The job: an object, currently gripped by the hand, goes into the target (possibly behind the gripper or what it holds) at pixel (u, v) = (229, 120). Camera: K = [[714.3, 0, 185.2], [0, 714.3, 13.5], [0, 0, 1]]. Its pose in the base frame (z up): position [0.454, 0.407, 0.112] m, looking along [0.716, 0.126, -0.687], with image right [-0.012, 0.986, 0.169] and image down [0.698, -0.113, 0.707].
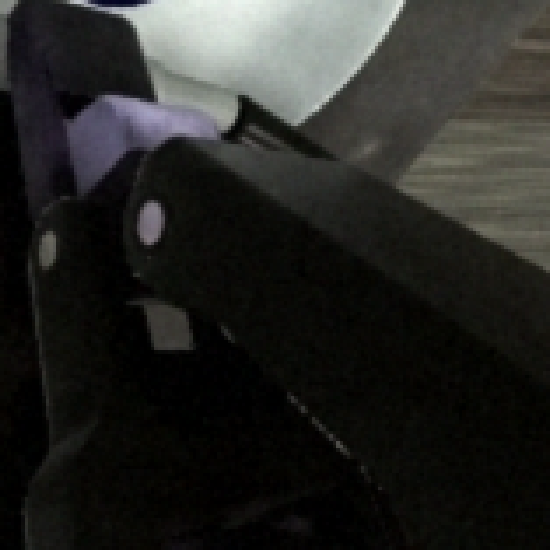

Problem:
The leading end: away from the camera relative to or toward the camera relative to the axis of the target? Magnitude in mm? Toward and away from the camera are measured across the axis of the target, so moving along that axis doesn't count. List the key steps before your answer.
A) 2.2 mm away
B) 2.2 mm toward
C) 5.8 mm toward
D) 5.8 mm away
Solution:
Leading end at (224, 109), target at (229, 120)
Gap along the axis ≈ 6.7 mm
Pushed straight in, it lands at (247, 125)
Its miss has a component of 17.3 px toward the camera
Scale that way ≈ 3.0 px/mm
Offset = 17.3 / 3.0 = 5.8 mm
Answer: C
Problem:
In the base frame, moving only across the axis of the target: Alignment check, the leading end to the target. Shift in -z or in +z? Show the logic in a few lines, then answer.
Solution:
Move down in the image ≈ 1.1 mm, along [0.52, -0.65, 0.55]
Move away from the camera ≈ 5.8 mm, along [0.49, -0.30, -0.82]
z: 1.1 × 0.55 + 5.8 × -0.82 = -4.2 mm
Answer: -z
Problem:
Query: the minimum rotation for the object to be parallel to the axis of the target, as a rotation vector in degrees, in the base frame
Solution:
[10, -8, -10]
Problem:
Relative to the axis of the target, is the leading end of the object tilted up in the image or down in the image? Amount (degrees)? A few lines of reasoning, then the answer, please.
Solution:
Leading end at (224, 109)
10 mm back along its center line: (182, 98)
If it were straight, that would be at (187, 84)
The difference has a component of 14.0 px down in the image
At about 5.4 px/mm, that's 14.0 / 5.4 = 2.6 mm
Its tail end leans asin(2.6 / 10) = 15° that way, so its leading end points up in the image
Answer: 15 degrees up
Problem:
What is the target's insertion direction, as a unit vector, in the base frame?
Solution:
[0.69, 0.70, 0.16]
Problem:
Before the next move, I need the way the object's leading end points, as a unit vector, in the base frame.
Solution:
[0.57, 0.82, -0.05]
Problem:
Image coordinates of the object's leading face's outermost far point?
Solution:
(212, 102)
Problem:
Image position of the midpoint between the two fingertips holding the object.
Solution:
(51, 44)
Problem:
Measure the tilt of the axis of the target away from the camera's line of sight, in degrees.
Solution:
54
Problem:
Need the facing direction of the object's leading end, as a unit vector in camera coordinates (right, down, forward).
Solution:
[0.79, 0.27, 0.55]
